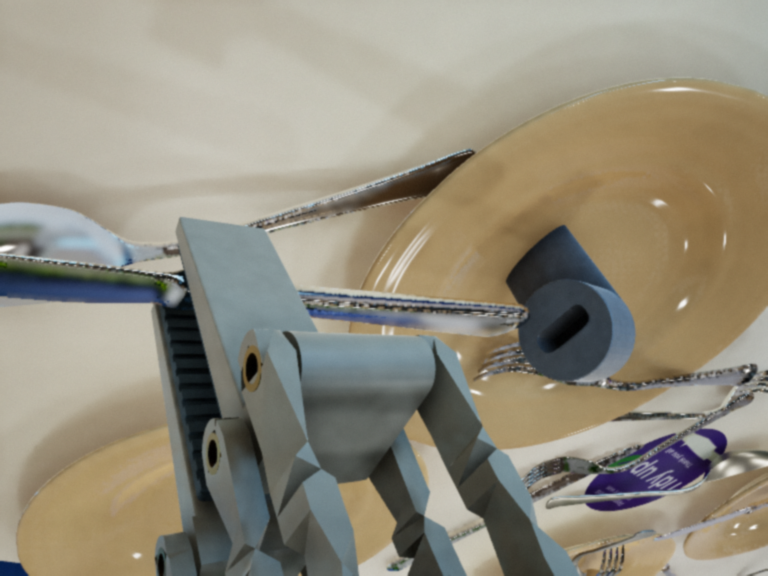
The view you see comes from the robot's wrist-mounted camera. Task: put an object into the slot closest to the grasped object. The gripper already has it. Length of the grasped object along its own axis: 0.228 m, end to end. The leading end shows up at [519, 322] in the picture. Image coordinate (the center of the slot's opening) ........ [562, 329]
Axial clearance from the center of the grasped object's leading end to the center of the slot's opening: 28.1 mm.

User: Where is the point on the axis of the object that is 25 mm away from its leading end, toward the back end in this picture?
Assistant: [463, 316]
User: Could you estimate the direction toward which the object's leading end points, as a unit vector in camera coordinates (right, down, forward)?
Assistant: [0.82, 0.11, 0.56]
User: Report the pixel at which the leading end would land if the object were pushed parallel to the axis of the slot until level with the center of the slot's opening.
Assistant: [558, 328]
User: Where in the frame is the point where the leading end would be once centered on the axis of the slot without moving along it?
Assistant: [523, 323]
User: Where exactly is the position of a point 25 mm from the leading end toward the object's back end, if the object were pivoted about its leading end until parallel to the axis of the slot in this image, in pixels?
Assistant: [476, 316]
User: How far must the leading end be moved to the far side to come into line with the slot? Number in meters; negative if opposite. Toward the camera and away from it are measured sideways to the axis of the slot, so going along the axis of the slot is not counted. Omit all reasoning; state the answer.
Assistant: -0.0017
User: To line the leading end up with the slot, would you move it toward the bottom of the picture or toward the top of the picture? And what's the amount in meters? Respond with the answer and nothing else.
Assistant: 0.0001 m down
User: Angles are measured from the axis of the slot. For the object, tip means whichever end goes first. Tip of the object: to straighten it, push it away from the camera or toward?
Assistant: Away
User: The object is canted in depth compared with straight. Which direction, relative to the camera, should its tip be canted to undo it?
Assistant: Away from the camera
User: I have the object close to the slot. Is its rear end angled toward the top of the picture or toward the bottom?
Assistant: Bottom
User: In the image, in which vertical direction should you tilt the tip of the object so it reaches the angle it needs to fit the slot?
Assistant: Down
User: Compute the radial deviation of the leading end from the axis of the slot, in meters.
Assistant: 0.0017
